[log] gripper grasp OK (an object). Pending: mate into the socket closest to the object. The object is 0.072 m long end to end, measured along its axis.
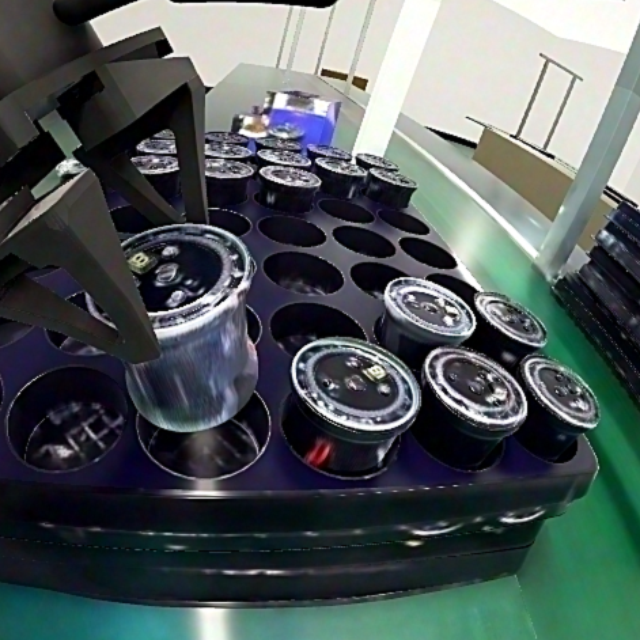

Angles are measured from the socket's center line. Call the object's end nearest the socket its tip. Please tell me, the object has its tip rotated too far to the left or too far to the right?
Too far to the right.
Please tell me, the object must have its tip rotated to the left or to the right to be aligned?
To the left.
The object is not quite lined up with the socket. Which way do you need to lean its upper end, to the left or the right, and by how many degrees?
To the right, 11°
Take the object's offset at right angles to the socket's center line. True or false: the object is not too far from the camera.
False
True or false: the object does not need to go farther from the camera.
True
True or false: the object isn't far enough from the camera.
False
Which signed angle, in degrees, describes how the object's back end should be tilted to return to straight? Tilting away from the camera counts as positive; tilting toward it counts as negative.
+7°
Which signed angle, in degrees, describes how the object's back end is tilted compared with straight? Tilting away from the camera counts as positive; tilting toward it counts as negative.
-7°
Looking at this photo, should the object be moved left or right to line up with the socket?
It should be moved right.
